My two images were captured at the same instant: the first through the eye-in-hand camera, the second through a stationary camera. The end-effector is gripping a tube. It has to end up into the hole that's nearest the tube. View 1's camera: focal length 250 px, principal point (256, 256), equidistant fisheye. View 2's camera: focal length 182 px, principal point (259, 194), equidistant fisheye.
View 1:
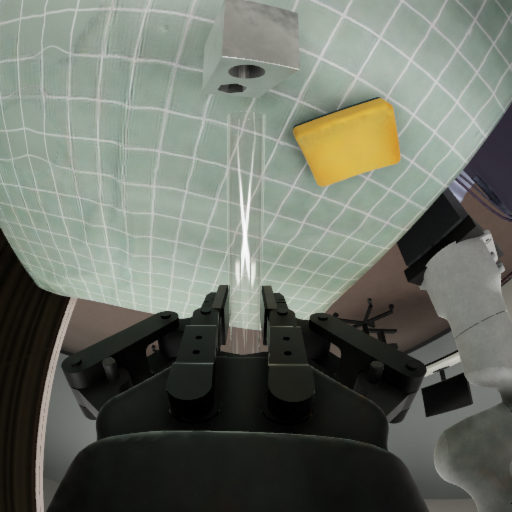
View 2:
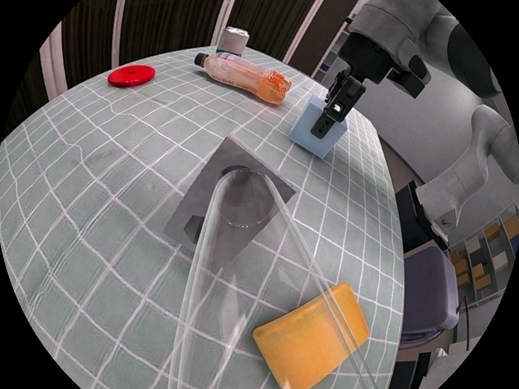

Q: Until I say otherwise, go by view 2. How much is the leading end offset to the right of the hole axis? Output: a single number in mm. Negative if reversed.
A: 3

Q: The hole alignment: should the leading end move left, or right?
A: left

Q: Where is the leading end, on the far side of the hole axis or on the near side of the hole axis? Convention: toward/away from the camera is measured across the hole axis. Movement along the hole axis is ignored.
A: near side

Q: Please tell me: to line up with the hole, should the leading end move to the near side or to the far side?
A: far side

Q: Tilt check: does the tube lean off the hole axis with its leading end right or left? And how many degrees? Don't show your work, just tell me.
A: right, 0.5°

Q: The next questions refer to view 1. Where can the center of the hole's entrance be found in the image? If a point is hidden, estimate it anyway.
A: (246, 72)

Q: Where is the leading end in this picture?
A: (246, 115)

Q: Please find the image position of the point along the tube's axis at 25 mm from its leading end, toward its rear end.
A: (245, 160)

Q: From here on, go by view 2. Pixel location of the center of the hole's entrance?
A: (237, 186)

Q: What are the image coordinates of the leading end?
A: (245, 199)

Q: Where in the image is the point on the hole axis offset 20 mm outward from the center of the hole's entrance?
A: (237, 204)

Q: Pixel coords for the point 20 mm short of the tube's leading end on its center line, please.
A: (249, 237)

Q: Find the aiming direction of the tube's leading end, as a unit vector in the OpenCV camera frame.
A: [-0.11, -0.37, 0.92]

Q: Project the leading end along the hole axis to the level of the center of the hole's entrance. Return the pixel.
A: (242, 175)

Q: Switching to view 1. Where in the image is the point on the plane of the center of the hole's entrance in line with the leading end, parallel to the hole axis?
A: (247, 67)
